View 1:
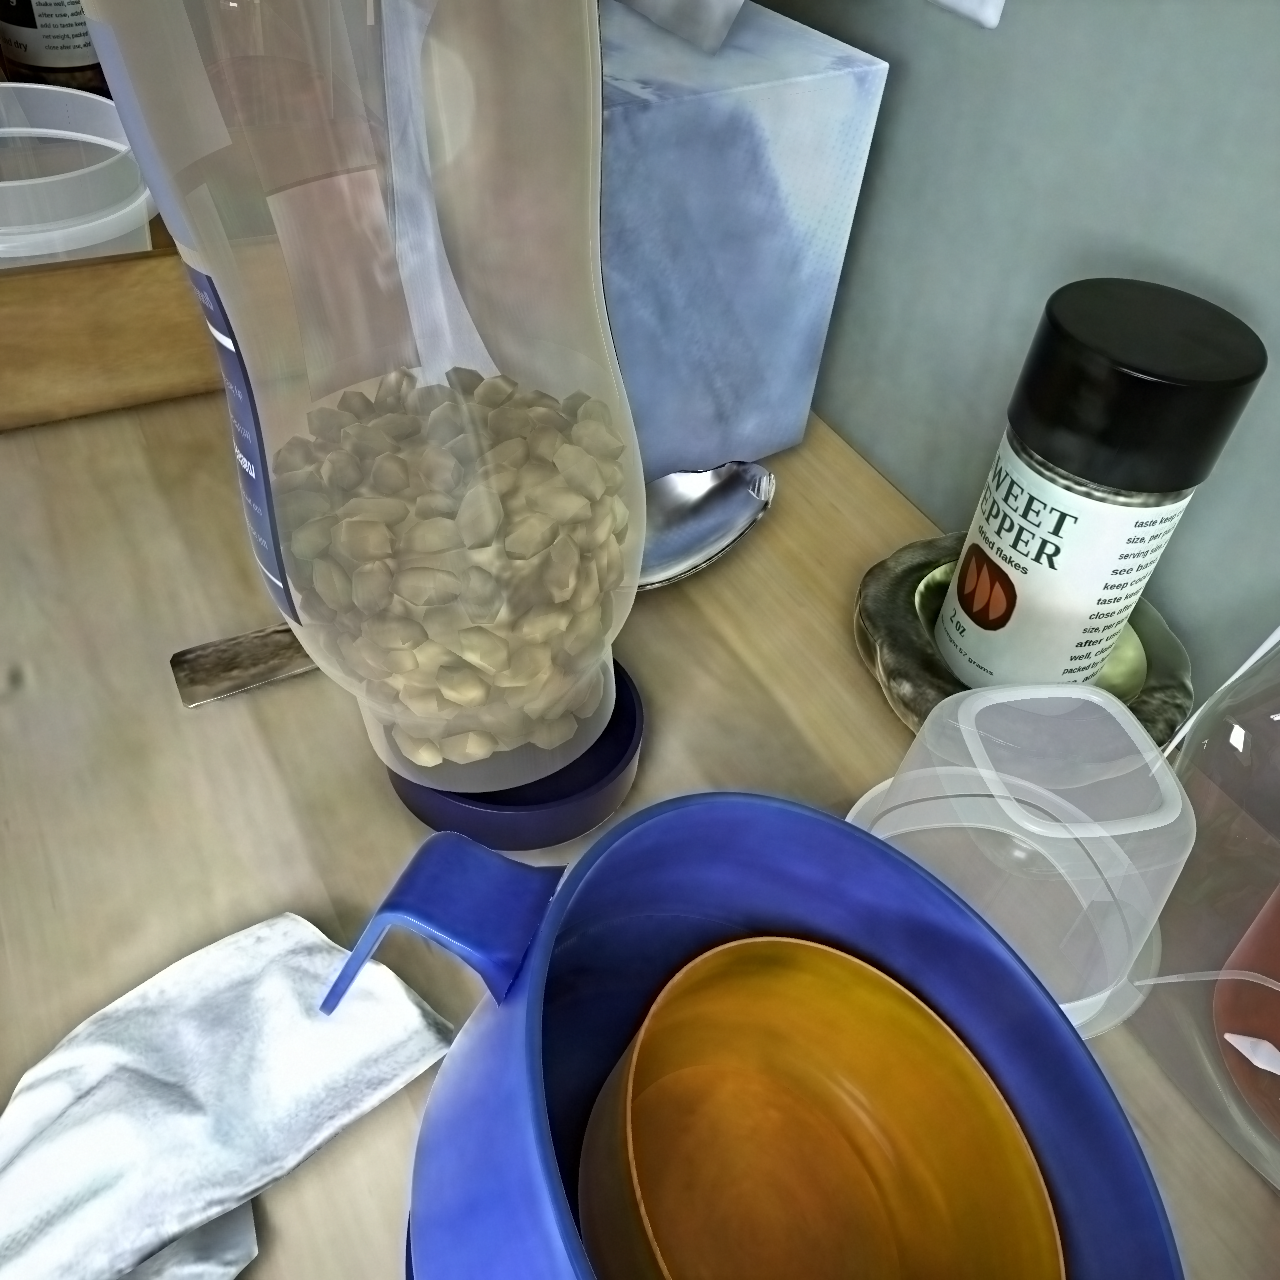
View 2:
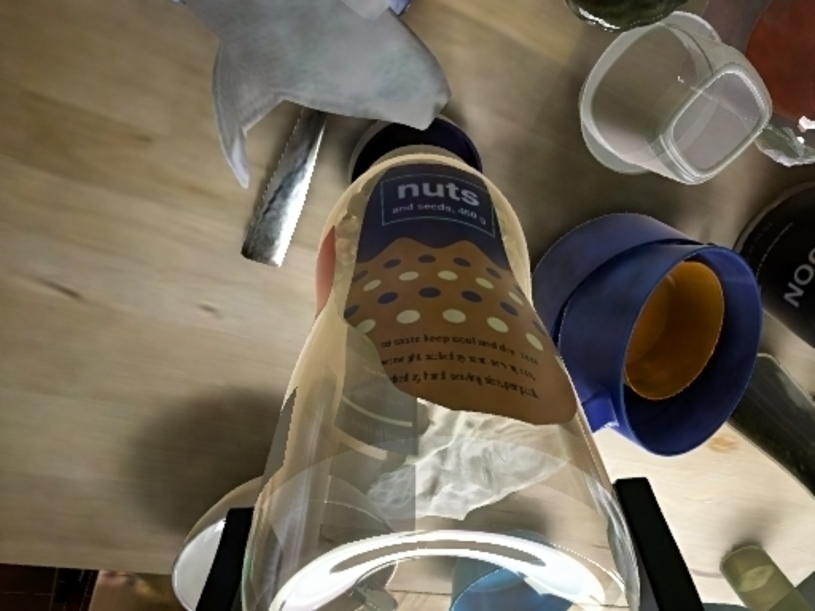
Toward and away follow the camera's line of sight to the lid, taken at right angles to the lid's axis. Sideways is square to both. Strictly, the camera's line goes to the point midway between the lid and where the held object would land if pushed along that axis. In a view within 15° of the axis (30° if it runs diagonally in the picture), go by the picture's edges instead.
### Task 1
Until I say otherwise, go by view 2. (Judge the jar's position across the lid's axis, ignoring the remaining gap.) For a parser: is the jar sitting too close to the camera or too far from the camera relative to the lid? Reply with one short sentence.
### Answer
It is too far from the camera.
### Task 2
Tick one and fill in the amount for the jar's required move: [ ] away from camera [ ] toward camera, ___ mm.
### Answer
Toward camera, 6.3 mm
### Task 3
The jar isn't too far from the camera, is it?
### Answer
Yes, it is.
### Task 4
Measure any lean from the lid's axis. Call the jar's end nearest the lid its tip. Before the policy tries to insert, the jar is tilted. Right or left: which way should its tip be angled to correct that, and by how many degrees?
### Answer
Left, 10.2 degrees
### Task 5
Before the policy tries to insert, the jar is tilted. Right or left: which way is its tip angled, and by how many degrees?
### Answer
Right, 10.2 degrees
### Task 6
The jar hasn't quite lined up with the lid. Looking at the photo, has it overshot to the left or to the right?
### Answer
It has overshot to the left.
